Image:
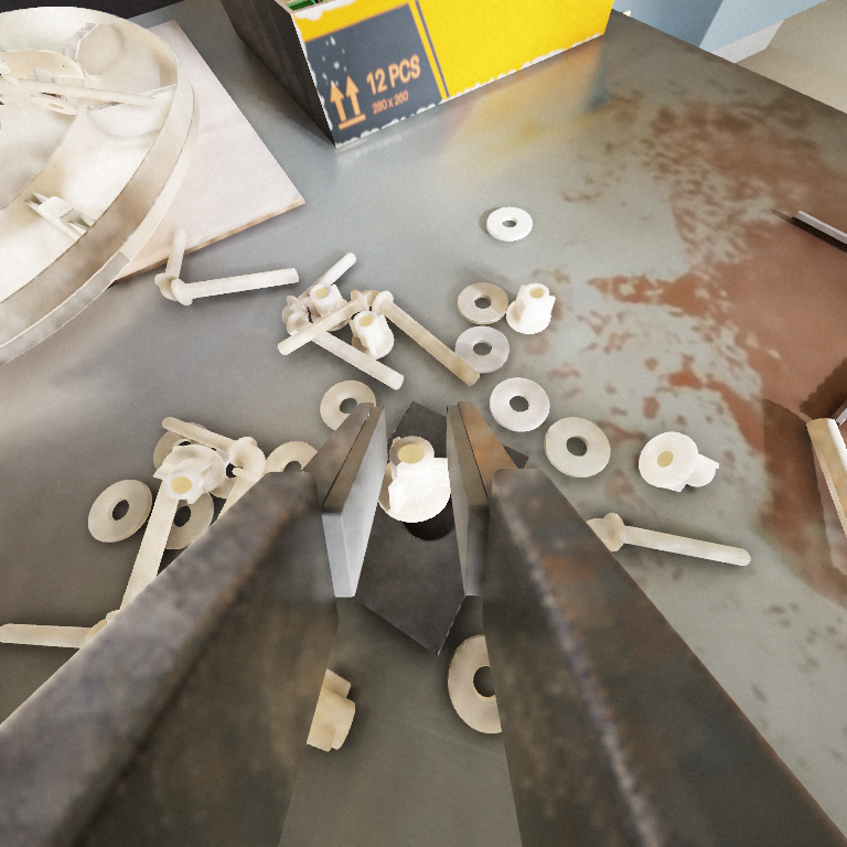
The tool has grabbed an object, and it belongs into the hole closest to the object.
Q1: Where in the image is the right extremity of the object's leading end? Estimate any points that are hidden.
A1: (450, 488)
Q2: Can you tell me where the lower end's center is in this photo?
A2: (413, 487)
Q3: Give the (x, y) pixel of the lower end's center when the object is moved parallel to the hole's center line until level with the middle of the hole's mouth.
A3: (420, 499)
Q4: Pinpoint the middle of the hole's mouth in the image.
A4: (428, 507)
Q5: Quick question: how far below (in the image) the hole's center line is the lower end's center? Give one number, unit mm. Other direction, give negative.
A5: -3.4
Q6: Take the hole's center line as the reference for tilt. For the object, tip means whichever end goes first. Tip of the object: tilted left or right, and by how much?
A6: Left by 3°
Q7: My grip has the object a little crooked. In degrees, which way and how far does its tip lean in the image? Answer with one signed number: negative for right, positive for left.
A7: 3°
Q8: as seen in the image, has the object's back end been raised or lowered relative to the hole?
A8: it's been raised.
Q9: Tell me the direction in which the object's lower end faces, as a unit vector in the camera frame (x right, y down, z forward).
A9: [0.01, 0.69, 0.72]
